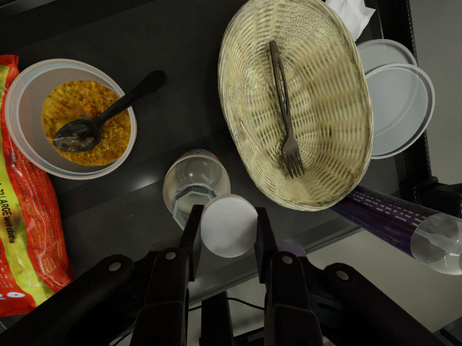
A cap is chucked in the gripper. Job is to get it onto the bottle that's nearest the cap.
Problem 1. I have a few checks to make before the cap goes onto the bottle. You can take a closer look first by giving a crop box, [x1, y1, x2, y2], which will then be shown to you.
[100, 150, 280, 330]
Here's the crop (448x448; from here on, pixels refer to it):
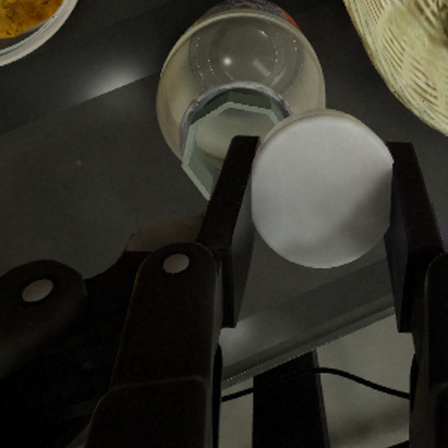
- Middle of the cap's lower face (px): (320, 177)
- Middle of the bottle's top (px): (238, 155)
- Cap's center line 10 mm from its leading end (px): (323, 186)
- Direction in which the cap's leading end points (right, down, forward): [-0.07, 0.04, 1.00]
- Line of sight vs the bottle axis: 23°
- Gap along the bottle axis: 6.9 mm
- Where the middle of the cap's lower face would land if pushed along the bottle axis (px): (317, 165)
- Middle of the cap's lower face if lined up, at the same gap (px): (236, 166)

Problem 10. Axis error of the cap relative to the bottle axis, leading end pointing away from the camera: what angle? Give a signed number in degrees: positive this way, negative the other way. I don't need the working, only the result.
13

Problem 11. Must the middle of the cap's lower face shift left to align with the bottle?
Yes

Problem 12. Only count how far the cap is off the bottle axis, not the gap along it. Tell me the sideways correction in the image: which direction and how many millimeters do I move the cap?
Left, 20.0 mm

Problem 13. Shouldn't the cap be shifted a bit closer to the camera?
Yes

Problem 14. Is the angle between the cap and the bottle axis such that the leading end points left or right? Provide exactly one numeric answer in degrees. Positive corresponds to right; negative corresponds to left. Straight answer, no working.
2

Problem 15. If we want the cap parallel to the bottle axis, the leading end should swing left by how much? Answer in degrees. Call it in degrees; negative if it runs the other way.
2
